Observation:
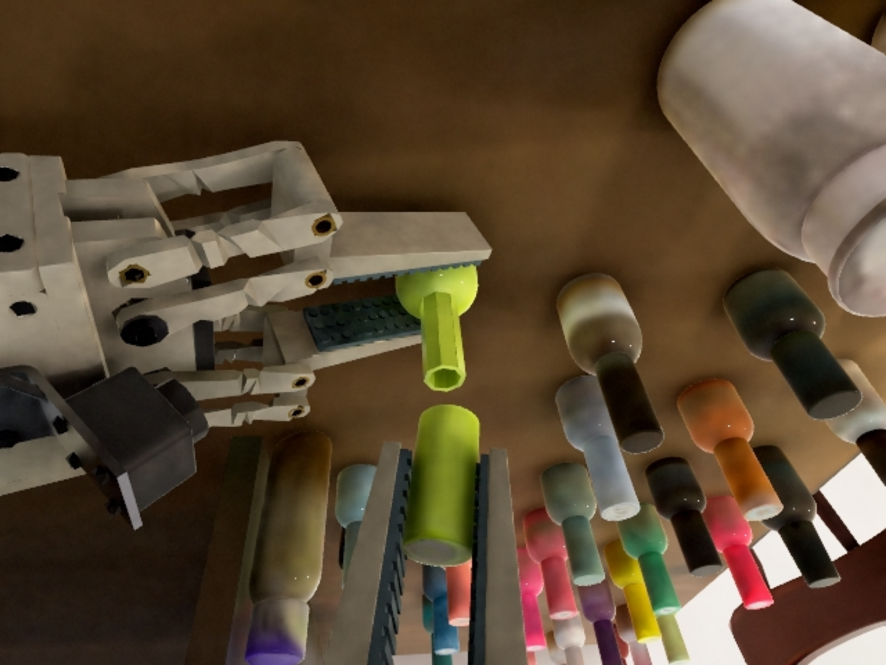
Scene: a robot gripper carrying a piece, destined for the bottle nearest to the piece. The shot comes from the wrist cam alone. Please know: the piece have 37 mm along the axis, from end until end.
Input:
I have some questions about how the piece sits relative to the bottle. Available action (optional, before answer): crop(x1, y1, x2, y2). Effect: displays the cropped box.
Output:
crop(270, 280, 600, 610)
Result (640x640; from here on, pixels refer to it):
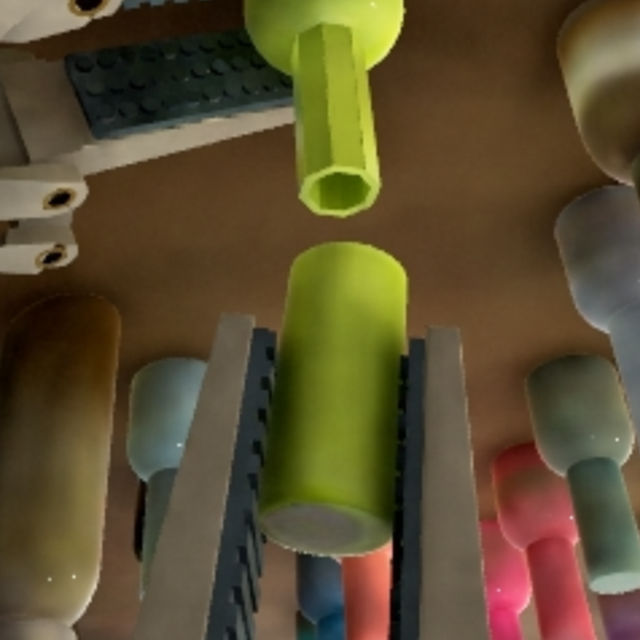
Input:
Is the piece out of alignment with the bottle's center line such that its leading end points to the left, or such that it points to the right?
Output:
right
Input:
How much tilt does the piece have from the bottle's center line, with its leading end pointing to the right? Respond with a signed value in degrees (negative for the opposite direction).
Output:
9
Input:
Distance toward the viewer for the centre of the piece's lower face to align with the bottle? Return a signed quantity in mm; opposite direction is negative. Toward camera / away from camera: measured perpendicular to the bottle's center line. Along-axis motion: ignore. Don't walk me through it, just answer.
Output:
-3
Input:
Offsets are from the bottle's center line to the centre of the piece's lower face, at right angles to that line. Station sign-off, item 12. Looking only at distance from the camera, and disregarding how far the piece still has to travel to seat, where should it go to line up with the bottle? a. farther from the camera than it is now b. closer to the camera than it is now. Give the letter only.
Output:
a
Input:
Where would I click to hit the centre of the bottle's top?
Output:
(339, 191)
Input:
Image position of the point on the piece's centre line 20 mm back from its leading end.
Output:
(337, 402)
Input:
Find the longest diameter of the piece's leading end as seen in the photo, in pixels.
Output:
117
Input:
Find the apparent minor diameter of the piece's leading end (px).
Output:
68
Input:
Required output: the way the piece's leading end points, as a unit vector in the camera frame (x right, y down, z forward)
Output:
[0.08, -0.71, 0.70]
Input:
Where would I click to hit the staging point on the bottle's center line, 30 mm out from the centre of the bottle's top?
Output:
(354, 362)
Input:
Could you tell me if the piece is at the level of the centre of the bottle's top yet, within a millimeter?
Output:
no
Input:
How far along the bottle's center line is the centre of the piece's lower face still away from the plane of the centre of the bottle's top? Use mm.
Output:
18 mm
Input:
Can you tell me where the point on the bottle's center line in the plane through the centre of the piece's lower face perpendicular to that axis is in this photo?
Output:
(348, 288)
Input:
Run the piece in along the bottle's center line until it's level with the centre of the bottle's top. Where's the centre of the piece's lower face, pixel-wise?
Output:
(339, 177)
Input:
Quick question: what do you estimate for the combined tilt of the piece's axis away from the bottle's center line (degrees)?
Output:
9
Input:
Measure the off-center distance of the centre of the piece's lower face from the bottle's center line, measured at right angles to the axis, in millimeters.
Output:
3
